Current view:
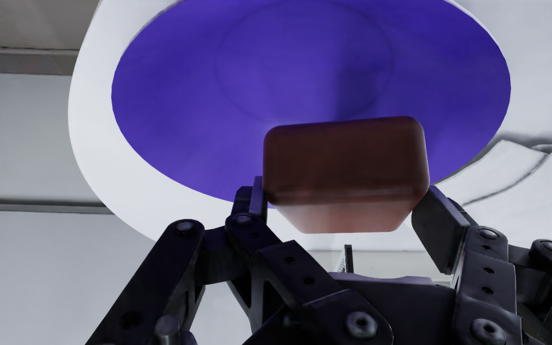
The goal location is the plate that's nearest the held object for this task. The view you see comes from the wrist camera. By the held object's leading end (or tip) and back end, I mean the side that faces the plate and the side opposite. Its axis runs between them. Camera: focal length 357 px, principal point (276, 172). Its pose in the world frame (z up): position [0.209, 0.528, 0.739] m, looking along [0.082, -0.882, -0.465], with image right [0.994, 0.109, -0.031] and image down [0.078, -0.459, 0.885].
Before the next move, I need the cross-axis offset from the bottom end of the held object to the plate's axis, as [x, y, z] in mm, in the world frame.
[-19.7, -8.8, 0.0]

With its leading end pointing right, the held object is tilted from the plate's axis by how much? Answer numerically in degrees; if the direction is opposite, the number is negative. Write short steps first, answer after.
Leading end at (342, 155)
30 mm back along its center line: (345, 211)
If it were straight, that would be at (345, 208)
The difference has a component of 0.2 px right
At about 2.05 px/mm, that's 0.2 / 2.05 = 0.1 mm
Its back end leans asin(0.1 / 30) = 0° that way
Answer: 0

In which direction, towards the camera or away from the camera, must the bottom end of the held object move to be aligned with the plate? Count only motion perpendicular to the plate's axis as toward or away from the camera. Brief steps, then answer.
Leading end at (342, 155), plate at (302, 141)
Gap along the axis ≈ 12.2 mm
Pushed straight in, it lands at (341, 136)
Its miss has a component of 3.8 px towards the camera
Scale that way ≈ 0.99 px/mm
Offset = 3.8 / 0.99 = 3.8 mm
Answer: Away

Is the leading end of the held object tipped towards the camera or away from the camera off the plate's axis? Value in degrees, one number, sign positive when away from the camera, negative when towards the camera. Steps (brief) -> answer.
If it were straight, the held object would be seen about 60° from end-on
It's seen about 70° from end-on
Its back end leans 70 - 60 = 10° away from the camera, so its leading end points towards the camera
Answer: -10

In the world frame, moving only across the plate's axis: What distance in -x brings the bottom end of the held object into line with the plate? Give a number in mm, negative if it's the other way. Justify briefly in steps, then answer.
Move right ≈ -21.2 mm, along [0.97, 0.24, 0.00]
Move away from the camera ≈ 3.8 mm, along [0.24, -0.97, 0.00]
x: -21.2 × 0.97 + 3.8 × 0.24 = -19.7 mm
Answer: 19.7

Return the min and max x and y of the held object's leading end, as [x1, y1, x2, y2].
[269, 111, 414, 182]

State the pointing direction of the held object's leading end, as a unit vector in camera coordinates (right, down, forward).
[0.00, -0.95, 0.30]

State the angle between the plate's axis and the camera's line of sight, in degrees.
57

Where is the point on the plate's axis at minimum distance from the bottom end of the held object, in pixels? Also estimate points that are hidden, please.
(302, 160)
